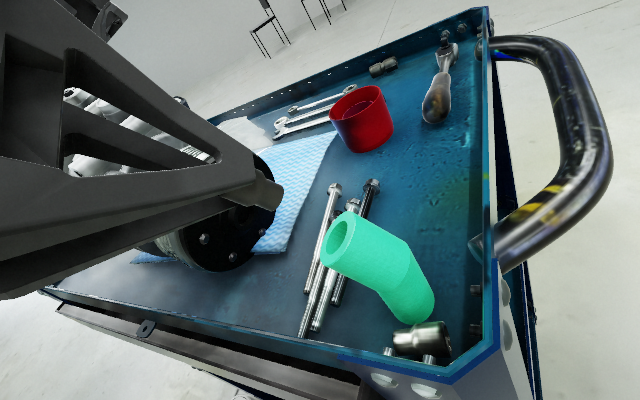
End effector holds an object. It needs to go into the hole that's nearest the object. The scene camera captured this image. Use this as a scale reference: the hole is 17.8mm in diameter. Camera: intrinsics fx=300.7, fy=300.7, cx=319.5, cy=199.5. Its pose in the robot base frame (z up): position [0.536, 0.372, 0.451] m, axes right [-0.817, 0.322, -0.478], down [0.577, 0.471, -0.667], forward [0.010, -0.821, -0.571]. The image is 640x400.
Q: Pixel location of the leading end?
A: (277, 198)
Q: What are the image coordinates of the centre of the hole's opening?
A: (336, 237)
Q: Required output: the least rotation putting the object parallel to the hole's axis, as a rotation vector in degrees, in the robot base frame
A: [12, -1, -6]
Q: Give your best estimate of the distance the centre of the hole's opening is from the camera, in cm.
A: 14.6 cm
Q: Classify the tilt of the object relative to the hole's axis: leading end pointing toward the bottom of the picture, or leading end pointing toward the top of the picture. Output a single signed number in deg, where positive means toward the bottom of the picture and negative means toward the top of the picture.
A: -5
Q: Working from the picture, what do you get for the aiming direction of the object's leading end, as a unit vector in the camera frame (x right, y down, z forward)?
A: [0.79, 0.36, 0.49]
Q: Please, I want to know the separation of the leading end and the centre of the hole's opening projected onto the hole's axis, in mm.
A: 34.0 mm
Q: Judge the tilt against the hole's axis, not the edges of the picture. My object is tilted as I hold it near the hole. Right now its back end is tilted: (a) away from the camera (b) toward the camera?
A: b
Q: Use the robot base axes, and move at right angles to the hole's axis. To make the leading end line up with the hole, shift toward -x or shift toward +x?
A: +x
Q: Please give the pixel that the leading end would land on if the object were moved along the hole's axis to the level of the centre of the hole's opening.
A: (338, 231)
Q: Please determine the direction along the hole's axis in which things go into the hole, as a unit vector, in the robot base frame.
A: [-0.41, 0.24, -0.88]
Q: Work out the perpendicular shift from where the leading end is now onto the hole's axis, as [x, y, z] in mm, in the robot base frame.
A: [2.5, 1.4, -0.8]
